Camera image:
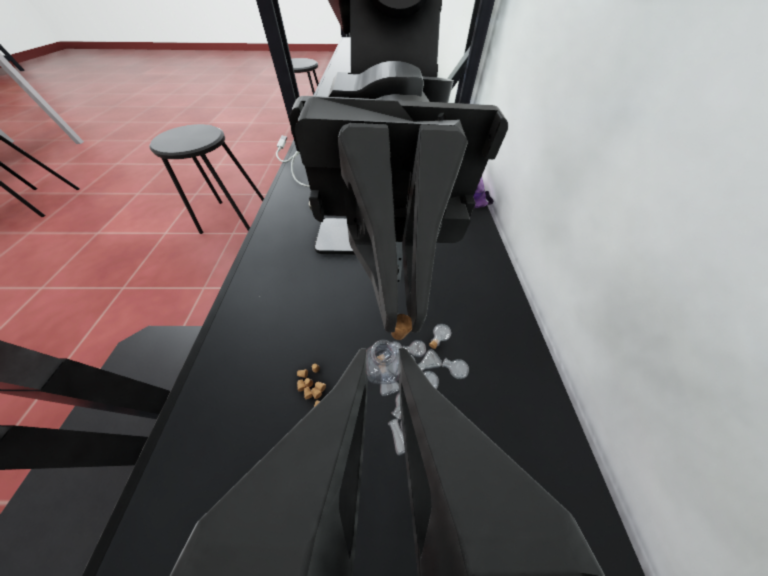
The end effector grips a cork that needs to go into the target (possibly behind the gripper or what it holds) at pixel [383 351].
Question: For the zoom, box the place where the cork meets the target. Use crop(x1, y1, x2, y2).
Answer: crop(350, 290, 450, 390)
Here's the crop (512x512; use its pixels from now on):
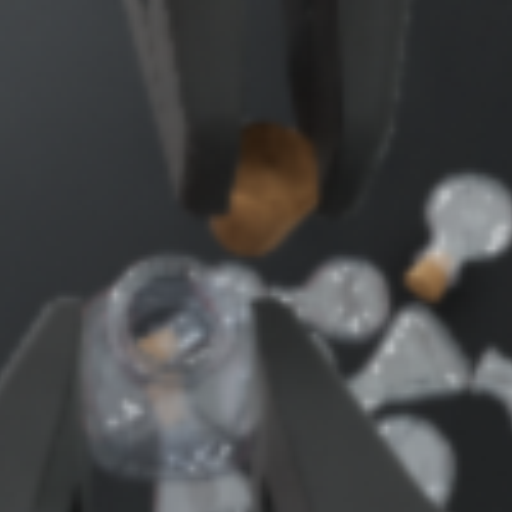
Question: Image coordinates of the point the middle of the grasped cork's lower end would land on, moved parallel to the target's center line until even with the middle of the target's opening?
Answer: (241, 241)
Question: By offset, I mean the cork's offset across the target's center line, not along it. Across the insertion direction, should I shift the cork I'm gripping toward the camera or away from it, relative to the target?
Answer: I should shift it toward the camera.
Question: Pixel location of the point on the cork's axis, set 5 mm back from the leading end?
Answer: (260, 196)
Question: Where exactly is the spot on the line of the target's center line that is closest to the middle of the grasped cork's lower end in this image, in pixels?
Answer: (171, 303)
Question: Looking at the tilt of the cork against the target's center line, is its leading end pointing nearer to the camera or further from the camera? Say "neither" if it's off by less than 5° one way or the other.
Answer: Nearer
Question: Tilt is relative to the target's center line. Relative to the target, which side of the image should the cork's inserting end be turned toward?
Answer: Right
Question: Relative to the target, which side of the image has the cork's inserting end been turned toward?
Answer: Left
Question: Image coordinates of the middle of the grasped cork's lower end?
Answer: (243, 230)
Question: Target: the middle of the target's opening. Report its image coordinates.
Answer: (171, 313)
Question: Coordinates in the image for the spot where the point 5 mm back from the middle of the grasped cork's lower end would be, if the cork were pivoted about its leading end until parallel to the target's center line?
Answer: (246, 203)
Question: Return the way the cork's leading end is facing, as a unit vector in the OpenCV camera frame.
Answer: [-0.22, 0.66, 0.72]
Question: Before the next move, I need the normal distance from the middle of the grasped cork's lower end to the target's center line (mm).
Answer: 8.1 mm
